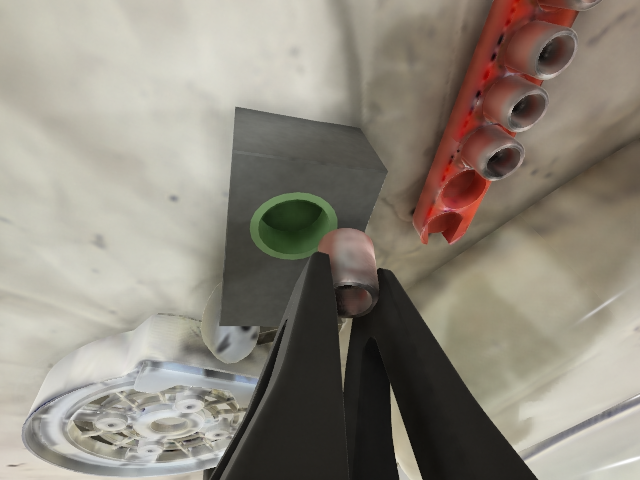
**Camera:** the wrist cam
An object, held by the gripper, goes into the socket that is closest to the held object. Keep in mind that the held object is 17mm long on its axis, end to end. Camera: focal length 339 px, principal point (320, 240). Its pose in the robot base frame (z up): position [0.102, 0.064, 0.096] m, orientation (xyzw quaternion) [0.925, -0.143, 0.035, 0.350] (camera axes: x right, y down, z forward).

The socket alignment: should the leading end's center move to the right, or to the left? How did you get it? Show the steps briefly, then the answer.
Leading end at (345, 249), socket at (294, 228)
Gap along the axis ≈ 6.7 mm
Pushed straight in, it lands at (339, 232)
Its miss has a component of 42.8 px to the right
Scale that way ≈ 3.82 px/mm
Offset = 42.8 / 3.82 = 11.2 mm
So: left

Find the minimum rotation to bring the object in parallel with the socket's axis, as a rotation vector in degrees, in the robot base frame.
[2, 10, 0]

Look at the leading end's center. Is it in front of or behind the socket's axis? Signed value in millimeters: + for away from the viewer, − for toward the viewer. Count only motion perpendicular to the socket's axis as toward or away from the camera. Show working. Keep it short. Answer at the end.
Leading end at (345, 249), socket at (294, 228)
Gap along the axis ≈ 6.7 mm
Pushed straight in, it lands at (339, 232)
Its miss has a component of 15.3 px away from the viewer
Scale that way ≈ 2.94 px/mm
Offset = 15.3 / 2.94 = 5.2 mm
So: 5.2

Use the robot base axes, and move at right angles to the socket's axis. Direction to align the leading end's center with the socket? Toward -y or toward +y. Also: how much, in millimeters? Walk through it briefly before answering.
Move to the right ≈ -11.2 mm, along [1.00, -0.05, 0.00]
Move away from the viewer ≈ -5.2 mm, along [-0.05, -1.00, 0.00]
y: -11.2 × -0.05 + -5.2 × -1.0 = 5.8 mm
So: +y, 5.8 mm

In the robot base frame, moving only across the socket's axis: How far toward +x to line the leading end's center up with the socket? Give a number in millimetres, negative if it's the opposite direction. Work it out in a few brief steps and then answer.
Move to the right ≈ -11.2 mm, along [1.00, -0.05, 0.00]
Move away from the viewer ≈ -5.2 mm, along [-0.05, -1.00, 0.00]
x: -11.2 × 1.0 + -5.2 × -0.05 = -10.9 mm
So: -10.9

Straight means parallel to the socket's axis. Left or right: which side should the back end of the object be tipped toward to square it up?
Right

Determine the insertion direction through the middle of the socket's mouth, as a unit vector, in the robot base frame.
[0.00, 0.00, -1.00]
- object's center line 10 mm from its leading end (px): (347, 278)
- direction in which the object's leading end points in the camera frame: [0.01, -0.65, 0.76]
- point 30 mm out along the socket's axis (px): (311, 325)
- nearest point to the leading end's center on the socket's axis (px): (297, 245)
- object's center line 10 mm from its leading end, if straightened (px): (355, 277)
